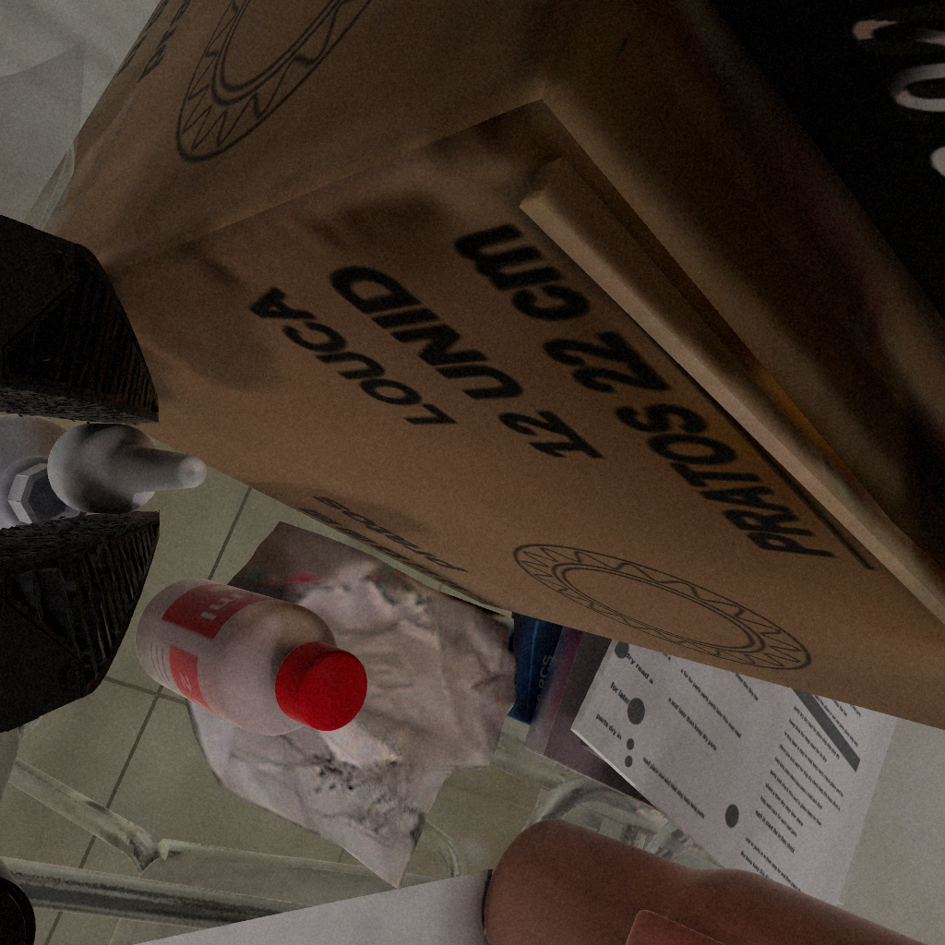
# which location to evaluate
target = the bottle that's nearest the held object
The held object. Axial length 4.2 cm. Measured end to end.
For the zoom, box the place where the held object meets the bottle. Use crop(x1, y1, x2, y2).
crop(0, 290, 310, 600)
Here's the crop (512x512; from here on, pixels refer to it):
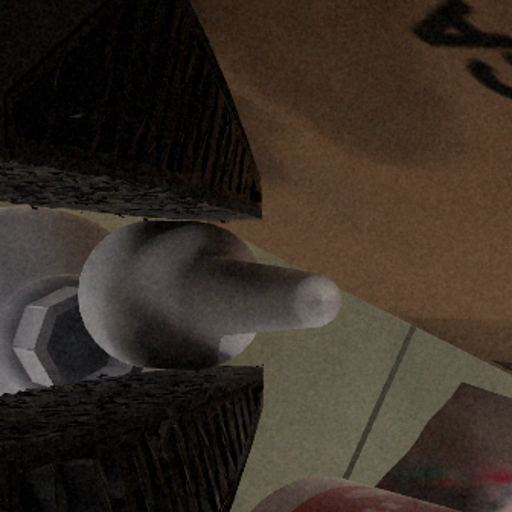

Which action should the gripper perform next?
Tilt the held object's tail end 7 deg toward the camera, pivoting on its leading end. Shift the held object 7 mm down in the image and 4 mm toward the camera. Then guide it straight on.
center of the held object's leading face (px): (150, 294)
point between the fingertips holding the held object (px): (229, 293)
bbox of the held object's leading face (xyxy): [74, 220, 220, 367]
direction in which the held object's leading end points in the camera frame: [-0.75, -0.02, 0.66]
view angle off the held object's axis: 25 deg
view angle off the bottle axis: 16 deg
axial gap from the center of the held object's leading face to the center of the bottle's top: 6 mm
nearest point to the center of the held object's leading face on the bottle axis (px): (107, 345)
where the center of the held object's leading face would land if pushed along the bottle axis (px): (136, 293)
